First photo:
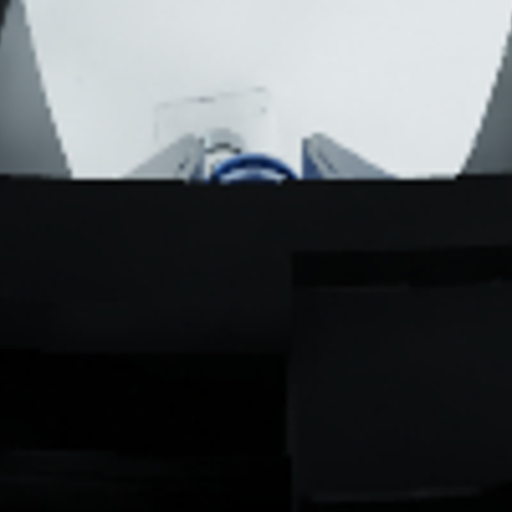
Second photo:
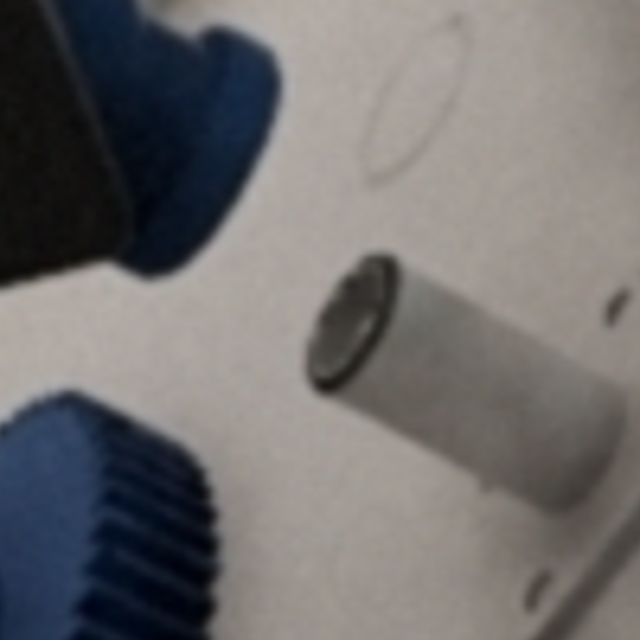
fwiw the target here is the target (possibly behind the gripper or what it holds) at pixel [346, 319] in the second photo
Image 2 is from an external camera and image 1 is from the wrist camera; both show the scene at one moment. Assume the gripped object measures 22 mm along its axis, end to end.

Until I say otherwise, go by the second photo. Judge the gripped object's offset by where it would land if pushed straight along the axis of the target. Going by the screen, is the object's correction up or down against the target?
The correction is down on the screen.
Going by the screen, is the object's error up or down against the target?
The error is up on the screen.
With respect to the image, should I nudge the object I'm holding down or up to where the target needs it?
down
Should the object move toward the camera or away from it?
toward
